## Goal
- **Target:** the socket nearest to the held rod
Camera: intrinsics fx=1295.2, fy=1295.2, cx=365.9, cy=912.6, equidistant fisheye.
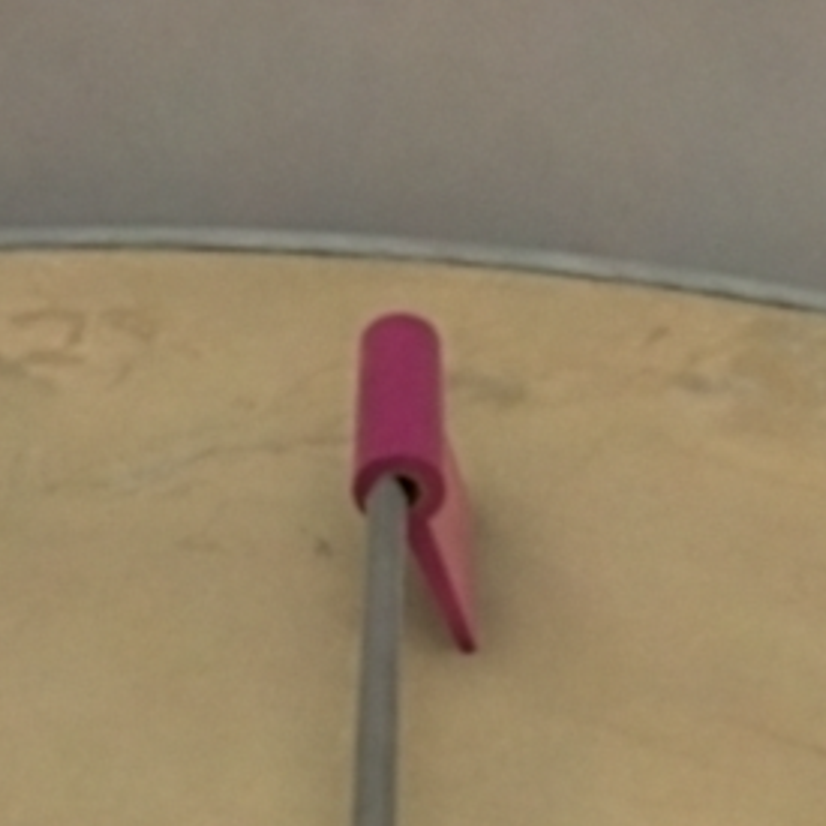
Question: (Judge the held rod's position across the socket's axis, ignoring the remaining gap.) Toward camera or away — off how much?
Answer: 4 mm toward the camera.

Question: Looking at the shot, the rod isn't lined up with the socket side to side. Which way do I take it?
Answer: Right

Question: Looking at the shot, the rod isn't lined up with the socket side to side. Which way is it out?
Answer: Left
